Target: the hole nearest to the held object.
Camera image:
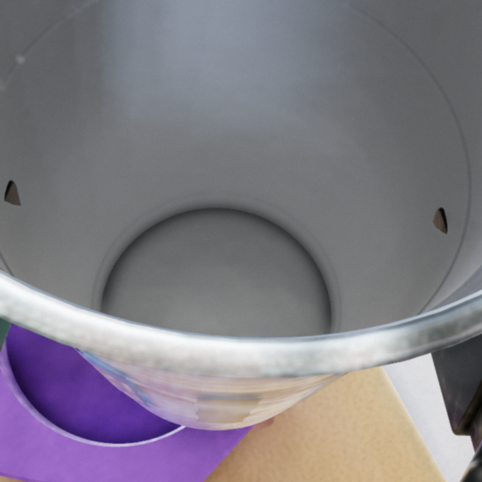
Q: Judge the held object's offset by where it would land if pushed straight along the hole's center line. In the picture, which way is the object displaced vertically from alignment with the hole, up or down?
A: Up
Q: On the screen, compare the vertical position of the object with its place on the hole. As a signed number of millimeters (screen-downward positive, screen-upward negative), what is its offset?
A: -1.6 mm
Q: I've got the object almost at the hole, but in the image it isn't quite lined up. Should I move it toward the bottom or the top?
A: bottom
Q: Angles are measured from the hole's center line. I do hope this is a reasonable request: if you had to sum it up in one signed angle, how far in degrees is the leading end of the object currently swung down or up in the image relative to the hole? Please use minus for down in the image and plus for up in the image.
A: -11°
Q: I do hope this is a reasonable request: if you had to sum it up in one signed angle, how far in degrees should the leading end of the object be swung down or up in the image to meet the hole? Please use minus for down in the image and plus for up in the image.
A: +11°
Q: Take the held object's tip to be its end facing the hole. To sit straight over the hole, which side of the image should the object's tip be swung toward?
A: Left
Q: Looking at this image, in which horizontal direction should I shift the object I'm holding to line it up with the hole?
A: To the left.
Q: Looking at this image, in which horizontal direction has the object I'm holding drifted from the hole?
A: To the right.
